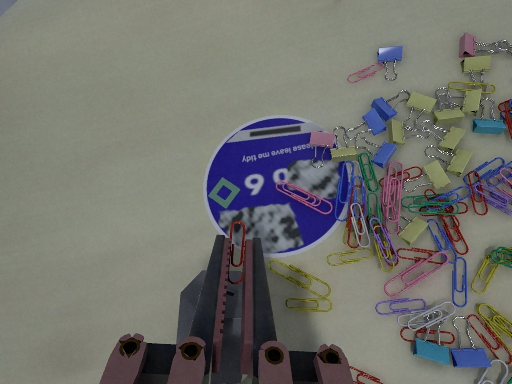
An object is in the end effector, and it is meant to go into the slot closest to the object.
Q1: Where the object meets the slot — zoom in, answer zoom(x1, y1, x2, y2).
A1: zoom(160, 220, 290, 350)
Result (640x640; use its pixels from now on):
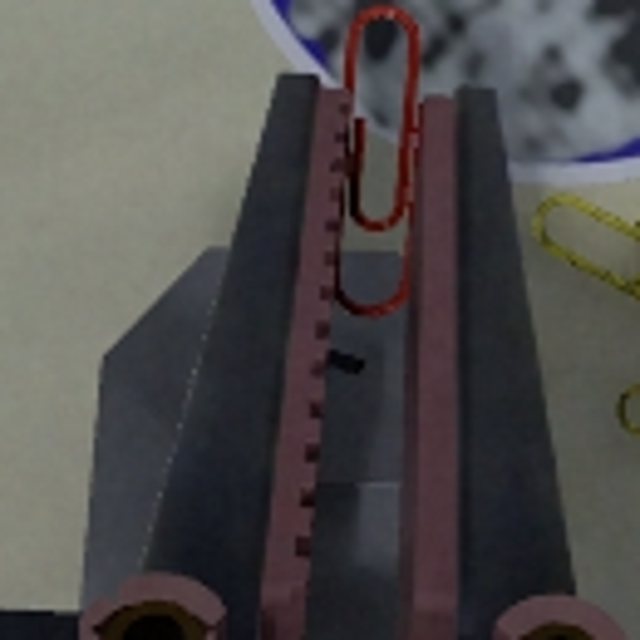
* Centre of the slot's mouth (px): x=319, y=353
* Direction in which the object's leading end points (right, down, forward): [-0.09, 0.98, 0.17]
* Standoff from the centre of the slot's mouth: 0.0140 m
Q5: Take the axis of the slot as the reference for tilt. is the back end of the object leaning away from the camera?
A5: yes
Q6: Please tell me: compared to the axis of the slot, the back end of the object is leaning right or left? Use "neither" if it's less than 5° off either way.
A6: neither
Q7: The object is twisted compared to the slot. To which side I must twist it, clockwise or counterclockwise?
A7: Clockwise
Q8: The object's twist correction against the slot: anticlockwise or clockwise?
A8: The twist correction is clockwise.
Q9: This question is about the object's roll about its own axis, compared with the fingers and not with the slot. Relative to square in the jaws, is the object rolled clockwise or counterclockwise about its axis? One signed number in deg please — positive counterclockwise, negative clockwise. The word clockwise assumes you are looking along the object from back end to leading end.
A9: 2
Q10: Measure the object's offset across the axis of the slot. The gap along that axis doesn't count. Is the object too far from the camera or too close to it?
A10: Too close to the camera, by 11.5 mm.
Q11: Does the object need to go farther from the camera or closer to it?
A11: Farther from the camera, by 11.5 mm.
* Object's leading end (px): x=367, y=316
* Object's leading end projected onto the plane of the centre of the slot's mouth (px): x=350, y=426
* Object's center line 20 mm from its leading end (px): x=383, y=134
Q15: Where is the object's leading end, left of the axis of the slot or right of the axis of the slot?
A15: Right
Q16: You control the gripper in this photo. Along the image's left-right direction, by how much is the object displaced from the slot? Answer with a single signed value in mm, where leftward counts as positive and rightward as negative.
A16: -4.6 mm
